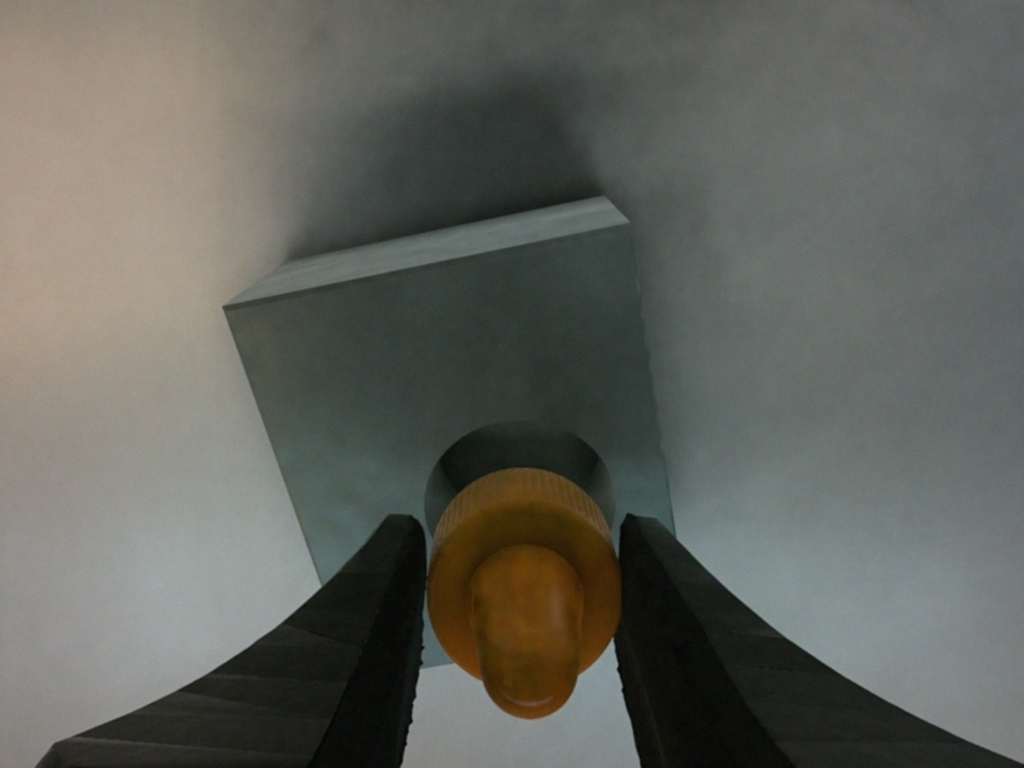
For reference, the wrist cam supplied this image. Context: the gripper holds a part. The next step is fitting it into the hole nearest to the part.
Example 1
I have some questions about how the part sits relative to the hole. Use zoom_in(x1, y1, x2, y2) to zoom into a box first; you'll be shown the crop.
zoom_in(190, 218, 740, 768)
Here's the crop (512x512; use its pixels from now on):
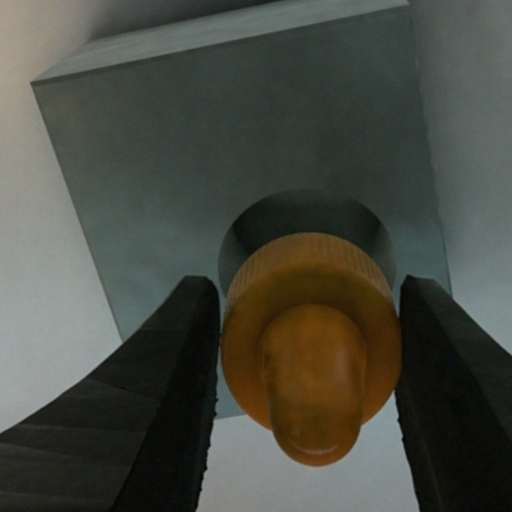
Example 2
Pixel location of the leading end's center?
(309, 313)
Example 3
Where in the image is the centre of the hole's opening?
(307, 269)
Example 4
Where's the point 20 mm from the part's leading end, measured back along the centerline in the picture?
(312, 355)
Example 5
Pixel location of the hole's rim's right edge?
(396, 267)
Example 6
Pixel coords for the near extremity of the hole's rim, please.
(305, 187)
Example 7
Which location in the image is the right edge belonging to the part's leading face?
(393, 311)
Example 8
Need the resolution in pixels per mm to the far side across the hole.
4.2
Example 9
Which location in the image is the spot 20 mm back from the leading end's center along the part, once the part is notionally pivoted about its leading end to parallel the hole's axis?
(311, 385)
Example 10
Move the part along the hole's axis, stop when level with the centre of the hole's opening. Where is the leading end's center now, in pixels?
(308, 269)
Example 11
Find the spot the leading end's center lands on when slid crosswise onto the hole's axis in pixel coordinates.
(308, 313)
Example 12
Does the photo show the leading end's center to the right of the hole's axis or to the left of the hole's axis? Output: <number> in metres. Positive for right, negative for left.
0.0002
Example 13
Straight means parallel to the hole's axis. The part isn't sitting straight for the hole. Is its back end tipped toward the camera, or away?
Toward
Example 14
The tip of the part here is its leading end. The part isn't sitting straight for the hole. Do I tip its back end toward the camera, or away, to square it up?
Away
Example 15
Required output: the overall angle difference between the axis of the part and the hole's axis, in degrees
15
